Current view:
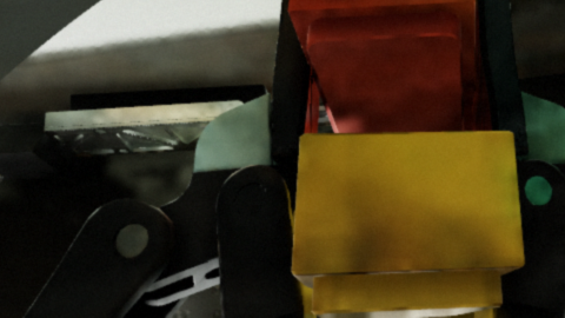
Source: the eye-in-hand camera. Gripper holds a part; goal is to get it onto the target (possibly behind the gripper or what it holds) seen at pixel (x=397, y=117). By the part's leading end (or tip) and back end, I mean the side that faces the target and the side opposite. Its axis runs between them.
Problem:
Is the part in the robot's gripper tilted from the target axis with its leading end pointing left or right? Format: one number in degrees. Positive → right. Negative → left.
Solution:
-1

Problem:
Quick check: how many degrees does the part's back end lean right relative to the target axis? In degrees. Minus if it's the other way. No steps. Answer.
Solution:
1

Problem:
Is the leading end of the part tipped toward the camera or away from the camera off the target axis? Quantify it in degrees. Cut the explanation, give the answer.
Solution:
10° toward

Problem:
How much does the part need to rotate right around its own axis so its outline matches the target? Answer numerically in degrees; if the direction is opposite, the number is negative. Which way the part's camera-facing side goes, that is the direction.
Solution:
-8

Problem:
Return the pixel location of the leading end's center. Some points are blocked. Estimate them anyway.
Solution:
(397, 175)

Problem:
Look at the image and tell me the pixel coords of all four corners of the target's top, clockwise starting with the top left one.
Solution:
(300, 40), (463, 32), (466, 170), (351, 176)

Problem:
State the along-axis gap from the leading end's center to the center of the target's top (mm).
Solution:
12

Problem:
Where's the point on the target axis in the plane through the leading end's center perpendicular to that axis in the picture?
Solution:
(397, 175)

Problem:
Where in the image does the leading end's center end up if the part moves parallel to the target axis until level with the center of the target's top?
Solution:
(397, 117)

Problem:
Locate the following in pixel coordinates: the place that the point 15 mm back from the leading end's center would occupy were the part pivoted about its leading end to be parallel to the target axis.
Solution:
(396, 258)

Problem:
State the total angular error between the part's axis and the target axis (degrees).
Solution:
10
